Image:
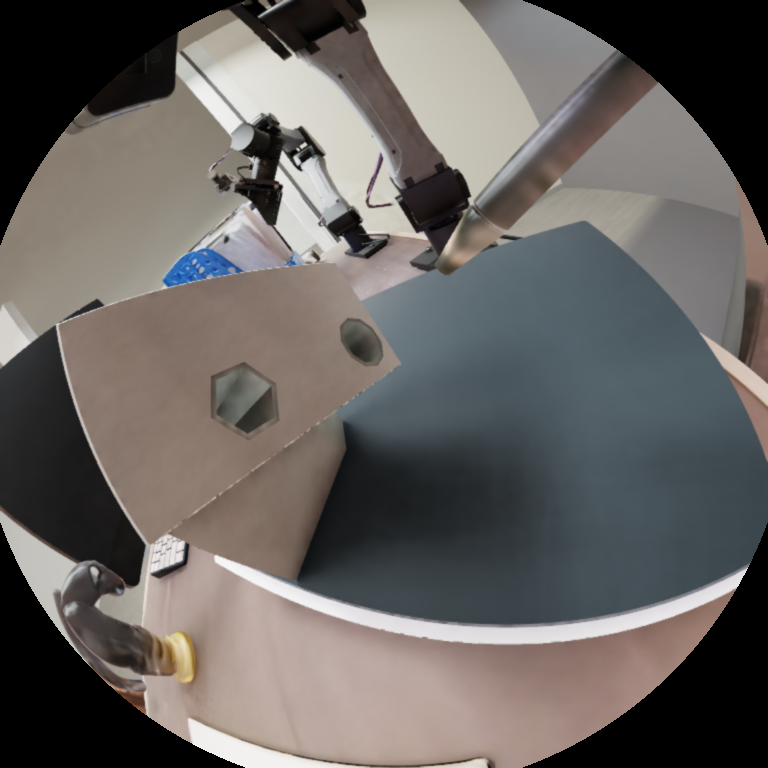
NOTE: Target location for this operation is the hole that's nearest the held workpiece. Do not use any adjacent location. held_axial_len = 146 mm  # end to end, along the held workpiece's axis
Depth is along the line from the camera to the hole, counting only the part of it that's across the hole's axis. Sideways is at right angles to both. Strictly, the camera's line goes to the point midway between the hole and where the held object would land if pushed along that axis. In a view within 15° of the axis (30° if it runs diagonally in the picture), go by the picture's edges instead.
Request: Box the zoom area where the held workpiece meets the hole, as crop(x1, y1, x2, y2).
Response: crop(310, 130, 630, 450)
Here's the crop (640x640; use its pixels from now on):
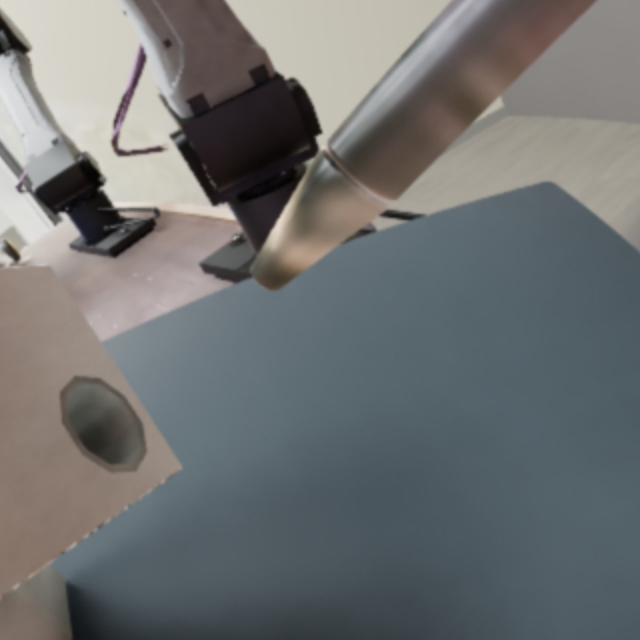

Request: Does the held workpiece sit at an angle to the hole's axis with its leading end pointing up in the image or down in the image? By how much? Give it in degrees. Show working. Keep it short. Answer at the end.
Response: Leading end at (263, 280)
30 mm back along its center line: (433, 92)
If it were straight, that would be at (471, 139)
The difference has a component of 56.9 px up in the image
At about 9.81 px/mm, that's 56.9 / 9.81 = 5.8 mm
Its rear end leans asin(5.8 / 30) = 11° that way, so its leading end points down in the image
Answer: down, 11°

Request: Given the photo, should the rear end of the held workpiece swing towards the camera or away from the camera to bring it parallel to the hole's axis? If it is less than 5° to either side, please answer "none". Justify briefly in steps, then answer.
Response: If it were straight, the held workpiece would be seen about 74° from end-on
It's seen about 64° from end-on
Its rear end leans 74 - 64 = 10° towards the camera, so its leading end points away from the camera
Answer: away

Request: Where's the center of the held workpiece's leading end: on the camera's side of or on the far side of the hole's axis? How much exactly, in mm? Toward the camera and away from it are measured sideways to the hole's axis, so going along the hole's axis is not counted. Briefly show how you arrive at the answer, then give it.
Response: Leading end at (263, 280), hole at (105, 423)
Gap along the axis ≈ 30.0 mm
Pushed straight in, it lands at (101, 403)
Its miss has a component of 9.1 px away from the camera
Scale that way ≈ 4.15 px/mm
Offset = 9.1 / 4.15 = 2.2 mm
Answer: far side, 2.2 mm
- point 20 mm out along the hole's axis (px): (209, 345)
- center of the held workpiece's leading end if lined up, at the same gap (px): (272, 300)
